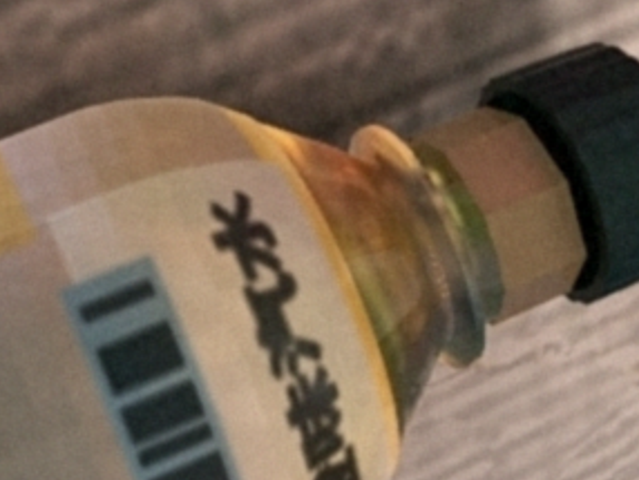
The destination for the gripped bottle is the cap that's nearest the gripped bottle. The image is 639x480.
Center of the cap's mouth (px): [538, 190]
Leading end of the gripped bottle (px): [527, 197]
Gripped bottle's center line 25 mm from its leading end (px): [357, 270]
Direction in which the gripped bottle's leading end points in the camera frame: [0.91, -0.36, 0.21]
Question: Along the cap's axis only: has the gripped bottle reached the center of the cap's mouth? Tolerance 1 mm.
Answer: Yes
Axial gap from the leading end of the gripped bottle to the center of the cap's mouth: 1 mm
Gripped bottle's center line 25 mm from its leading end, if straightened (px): [354, 267]
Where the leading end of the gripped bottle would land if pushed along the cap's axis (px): [532, 195]
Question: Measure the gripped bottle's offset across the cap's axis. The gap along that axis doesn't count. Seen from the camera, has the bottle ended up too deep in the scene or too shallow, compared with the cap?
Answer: Too deep
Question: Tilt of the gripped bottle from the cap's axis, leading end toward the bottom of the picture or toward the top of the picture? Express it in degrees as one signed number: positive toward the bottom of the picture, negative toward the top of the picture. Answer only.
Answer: -1
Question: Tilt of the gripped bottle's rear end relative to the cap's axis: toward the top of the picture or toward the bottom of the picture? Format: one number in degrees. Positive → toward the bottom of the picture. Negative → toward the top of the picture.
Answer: +1
